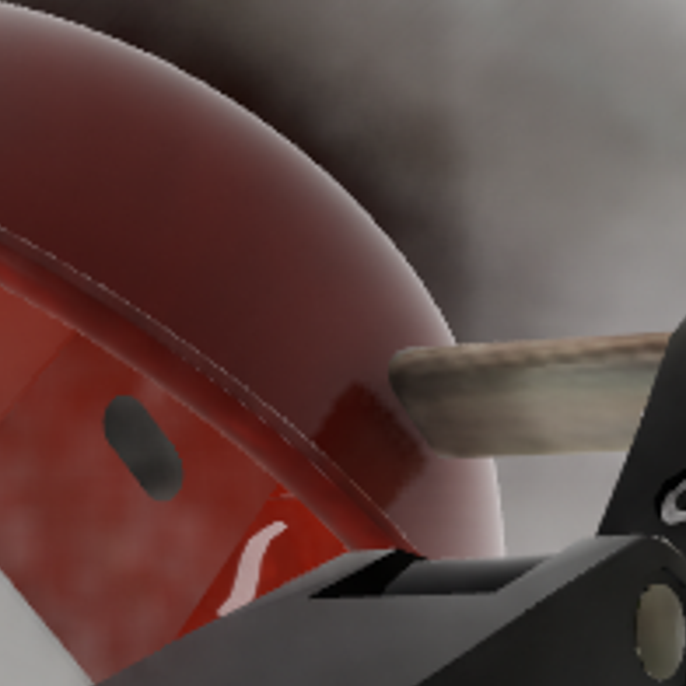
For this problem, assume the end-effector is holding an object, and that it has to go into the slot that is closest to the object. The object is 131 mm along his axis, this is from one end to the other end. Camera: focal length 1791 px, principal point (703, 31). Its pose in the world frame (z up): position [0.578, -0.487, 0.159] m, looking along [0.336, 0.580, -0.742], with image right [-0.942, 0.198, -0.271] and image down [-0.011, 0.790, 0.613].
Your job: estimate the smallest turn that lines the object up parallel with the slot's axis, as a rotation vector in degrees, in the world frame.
[1, -5, 0]

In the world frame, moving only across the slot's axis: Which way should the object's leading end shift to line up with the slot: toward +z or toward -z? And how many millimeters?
1.7 mm -z

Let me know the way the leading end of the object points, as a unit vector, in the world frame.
[0.96, 0.26, -0.08]

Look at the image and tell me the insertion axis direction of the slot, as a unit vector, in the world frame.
[0.97, 0.26, 0.00]

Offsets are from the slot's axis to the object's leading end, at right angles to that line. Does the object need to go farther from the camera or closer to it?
Farther from the camera, by 3.4 mm.

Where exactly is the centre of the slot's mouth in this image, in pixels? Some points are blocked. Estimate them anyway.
(144, 448)

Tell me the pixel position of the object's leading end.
(419, 404)

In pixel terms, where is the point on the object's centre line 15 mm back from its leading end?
(530, 399)

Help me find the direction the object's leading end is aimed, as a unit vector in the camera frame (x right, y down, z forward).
[-0.83, 0.15, 0.54]

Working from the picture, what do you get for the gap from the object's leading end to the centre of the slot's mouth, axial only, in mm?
44.5

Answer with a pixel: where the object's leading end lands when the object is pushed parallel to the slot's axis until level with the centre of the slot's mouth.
(121, 442)
